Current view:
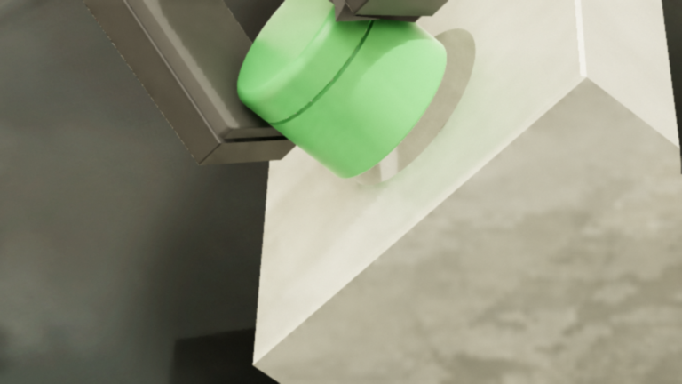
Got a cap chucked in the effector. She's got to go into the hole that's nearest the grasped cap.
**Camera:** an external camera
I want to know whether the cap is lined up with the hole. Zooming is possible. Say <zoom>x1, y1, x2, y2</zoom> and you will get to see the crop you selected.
<zoom>240, 0, 610, 370</zoom>
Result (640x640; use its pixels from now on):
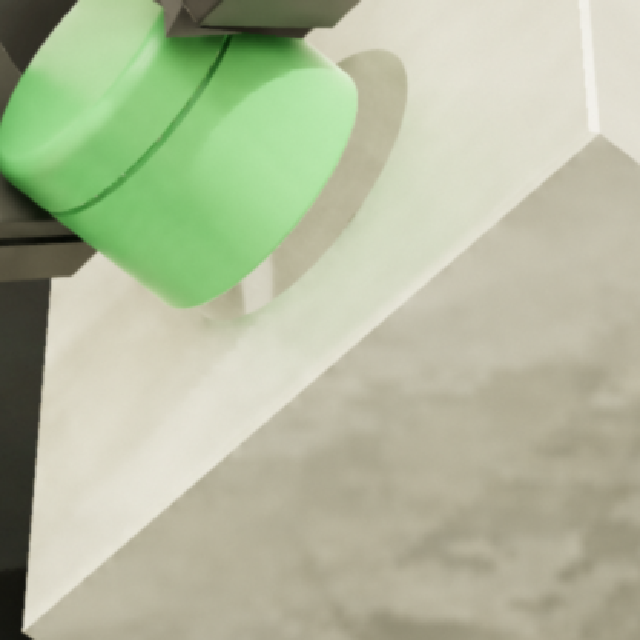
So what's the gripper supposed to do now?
Tilt the cap's rear end 2° toward the bottom of the picture and 2° to the near side, pivoting on its leading end. Move the cap 0.0032 m toward the top of the picture. Then slide it straight in.
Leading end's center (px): (259, 191)
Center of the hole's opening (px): (297, 183)
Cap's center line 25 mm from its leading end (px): (89, 55)
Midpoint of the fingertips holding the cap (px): (148, 130)
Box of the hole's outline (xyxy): [191, 49, 407, 320]
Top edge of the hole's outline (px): (393, 53)
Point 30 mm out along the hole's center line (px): (89, 30)
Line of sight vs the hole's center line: 67°
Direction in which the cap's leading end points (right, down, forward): [0.74, 0.58, 0.35]
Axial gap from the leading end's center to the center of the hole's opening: 0.0031 m
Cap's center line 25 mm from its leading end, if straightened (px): (85, 64)
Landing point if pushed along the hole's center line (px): (280, 207)
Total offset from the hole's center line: 0.0032 m
